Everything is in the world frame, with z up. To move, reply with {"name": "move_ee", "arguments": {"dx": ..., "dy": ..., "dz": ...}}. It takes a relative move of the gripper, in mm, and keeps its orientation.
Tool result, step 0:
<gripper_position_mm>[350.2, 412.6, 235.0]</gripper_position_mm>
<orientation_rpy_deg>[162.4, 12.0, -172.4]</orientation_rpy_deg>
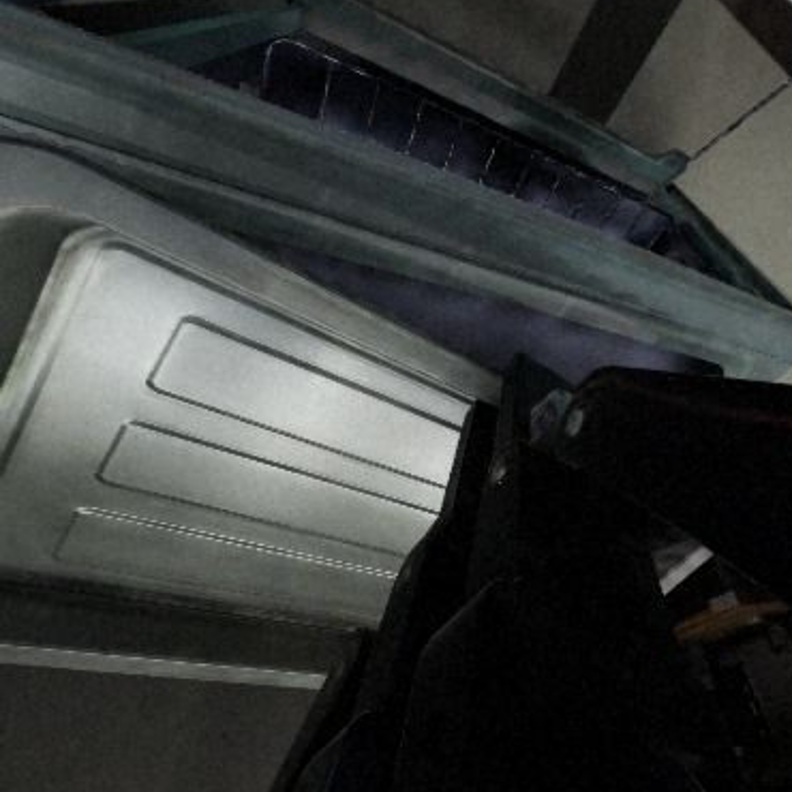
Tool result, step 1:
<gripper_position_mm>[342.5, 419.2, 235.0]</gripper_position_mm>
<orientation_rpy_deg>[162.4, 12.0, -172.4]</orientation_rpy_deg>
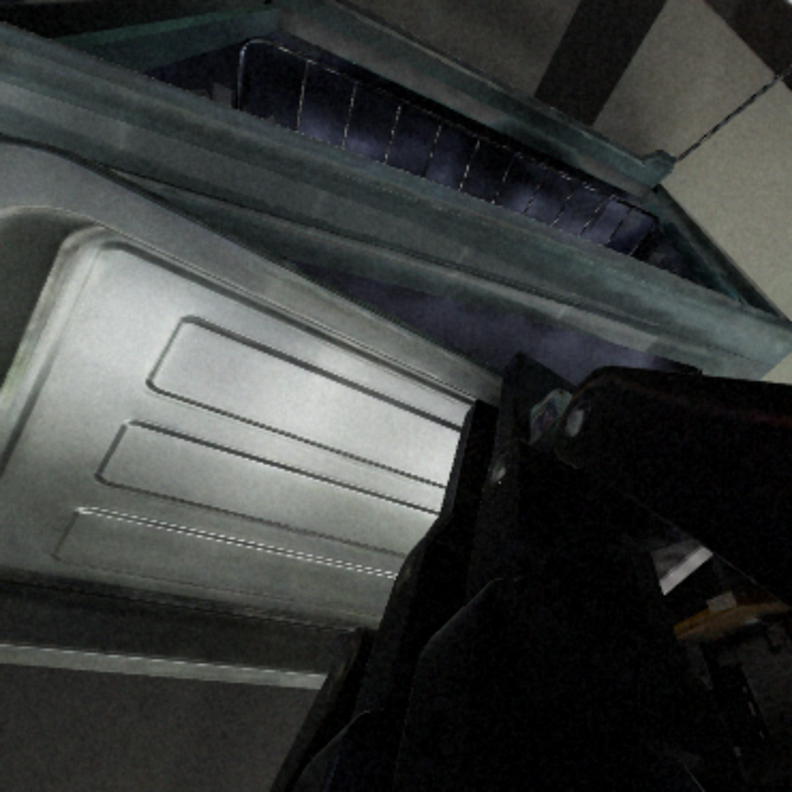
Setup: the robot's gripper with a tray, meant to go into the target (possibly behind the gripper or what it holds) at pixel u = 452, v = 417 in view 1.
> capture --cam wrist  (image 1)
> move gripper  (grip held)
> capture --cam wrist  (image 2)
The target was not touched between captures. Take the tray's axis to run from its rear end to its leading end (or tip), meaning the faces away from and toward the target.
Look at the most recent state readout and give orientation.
[162.4, 12.0, -172.4]
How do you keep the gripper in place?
{"name": "move_ee", "arguments": {"dx": 0.0, "dy": 0.0, "dz": 0.0}}
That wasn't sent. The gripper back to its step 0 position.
{"name": "move_ee", "arguments": {"dx": 7.7, "dy": -6.6, "dz": 0.0}}
